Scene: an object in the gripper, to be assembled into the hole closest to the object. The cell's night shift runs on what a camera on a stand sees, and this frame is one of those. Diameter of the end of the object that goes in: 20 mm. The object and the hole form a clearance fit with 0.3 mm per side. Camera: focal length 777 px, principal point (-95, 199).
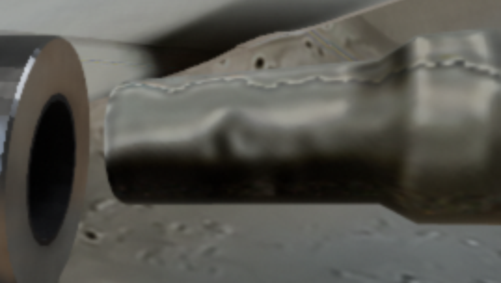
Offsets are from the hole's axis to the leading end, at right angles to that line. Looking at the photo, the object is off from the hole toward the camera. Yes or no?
No
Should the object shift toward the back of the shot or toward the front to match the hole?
Toward the front
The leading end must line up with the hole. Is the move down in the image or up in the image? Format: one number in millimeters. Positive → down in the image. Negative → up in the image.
4.7
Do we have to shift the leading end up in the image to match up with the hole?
no
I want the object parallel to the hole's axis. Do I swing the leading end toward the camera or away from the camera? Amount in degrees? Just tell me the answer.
toward, 3 deg
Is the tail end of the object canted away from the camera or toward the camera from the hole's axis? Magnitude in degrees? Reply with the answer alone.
toward, 3 deg
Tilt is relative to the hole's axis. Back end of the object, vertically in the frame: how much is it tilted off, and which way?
6°, up
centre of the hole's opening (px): (53, 170)
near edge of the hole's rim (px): (29, 169)
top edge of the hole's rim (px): (60, 99)
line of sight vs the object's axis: 74 deg
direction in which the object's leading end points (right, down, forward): [-0.85, 0.00, 0.52]
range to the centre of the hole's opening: 11.7 cm
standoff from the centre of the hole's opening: 8.7 mm
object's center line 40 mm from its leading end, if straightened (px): (452, 167)
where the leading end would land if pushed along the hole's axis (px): (63, 139)
